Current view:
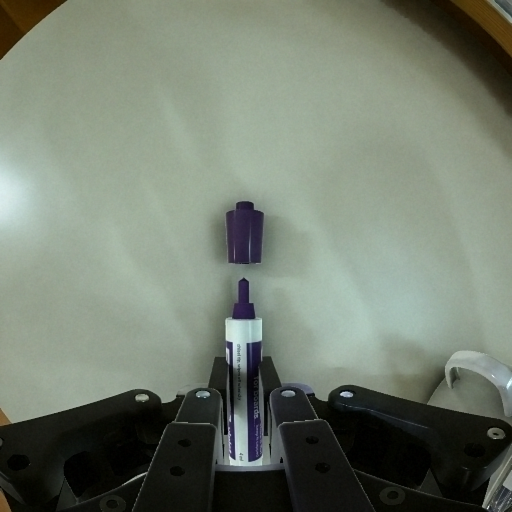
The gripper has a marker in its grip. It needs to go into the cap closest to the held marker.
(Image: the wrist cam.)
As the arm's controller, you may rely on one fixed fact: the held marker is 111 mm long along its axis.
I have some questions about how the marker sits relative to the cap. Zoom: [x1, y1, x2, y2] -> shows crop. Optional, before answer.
[180, 250, 280, 350]
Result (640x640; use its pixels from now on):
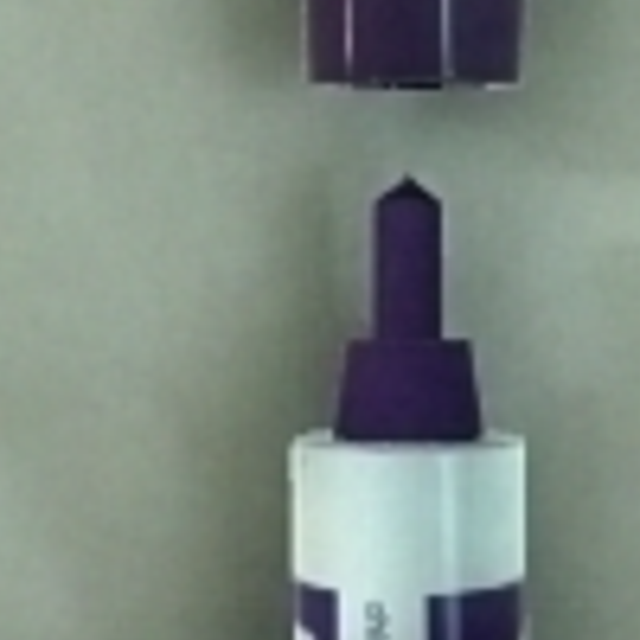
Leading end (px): (407, 174)
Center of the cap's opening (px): (414, 87)
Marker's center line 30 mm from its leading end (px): (409, 585)
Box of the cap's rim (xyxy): [338, 83, 490, 90]
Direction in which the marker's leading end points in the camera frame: [0.00, -0.99, 0.15]
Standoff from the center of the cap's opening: 6.4 mm
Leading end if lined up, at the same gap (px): (414, 174)
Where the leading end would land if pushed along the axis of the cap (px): (407, 86)
